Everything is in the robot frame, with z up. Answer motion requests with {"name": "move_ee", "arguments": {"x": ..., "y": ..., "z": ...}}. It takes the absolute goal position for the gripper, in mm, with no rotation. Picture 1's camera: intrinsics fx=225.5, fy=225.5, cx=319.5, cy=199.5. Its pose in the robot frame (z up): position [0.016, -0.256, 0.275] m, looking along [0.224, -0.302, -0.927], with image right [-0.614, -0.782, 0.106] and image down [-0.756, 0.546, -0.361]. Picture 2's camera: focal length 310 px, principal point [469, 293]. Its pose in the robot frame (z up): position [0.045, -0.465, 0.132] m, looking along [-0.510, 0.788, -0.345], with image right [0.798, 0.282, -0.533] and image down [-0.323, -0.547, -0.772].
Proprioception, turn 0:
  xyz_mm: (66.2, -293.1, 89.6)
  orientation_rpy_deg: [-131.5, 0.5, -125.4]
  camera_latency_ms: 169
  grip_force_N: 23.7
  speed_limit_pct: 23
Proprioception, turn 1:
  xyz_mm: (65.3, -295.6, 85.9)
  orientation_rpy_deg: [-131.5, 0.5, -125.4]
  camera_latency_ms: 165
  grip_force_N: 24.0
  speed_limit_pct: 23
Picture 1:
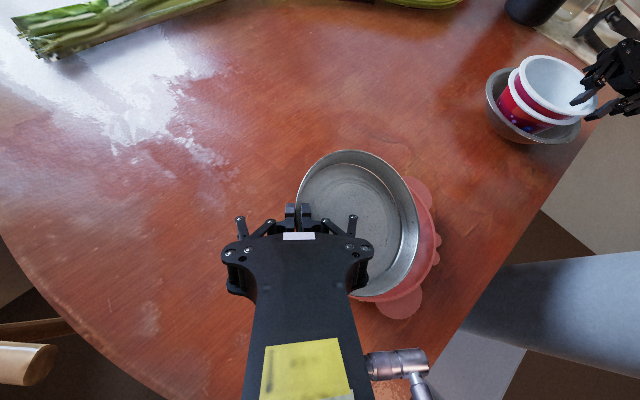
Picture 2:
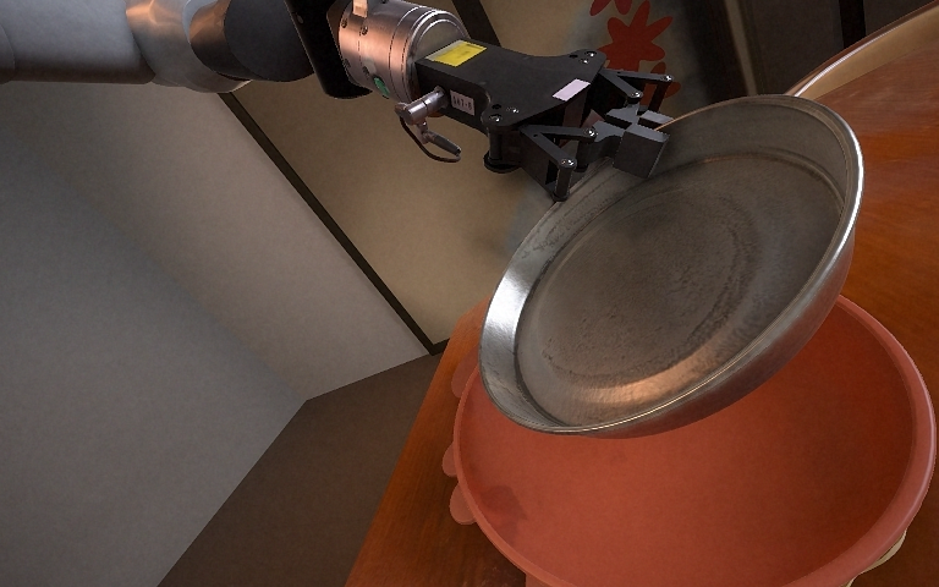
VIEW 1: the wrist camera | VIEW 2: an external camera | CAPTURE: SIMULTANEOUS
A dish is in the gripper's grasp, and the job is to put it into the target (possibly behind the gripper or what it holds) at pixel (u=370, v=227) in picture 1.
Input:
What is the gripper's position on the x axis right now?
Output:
65.3 mm
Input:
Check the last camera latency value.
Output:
165 ms
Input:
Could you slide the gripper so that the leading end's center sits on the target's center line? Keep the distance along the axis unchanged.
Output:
{"name": "move_ee", "arguments": {"x": 49.0, "y": -315.8, "z": 85.9}}
